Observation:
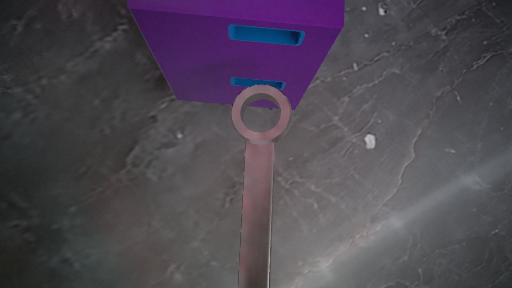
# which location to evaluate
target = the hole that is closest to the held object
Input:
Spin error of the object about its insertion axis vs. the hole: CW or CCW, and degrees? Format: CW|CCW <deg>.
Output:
CCW 9
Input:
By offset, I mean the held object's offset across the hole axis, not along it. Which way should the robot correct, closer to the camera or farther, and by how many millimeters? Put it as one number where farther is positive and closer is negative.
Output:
-2 mm
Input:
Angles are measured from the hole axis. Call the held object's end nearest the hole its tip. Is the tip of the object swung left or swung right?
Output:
It's swung left.
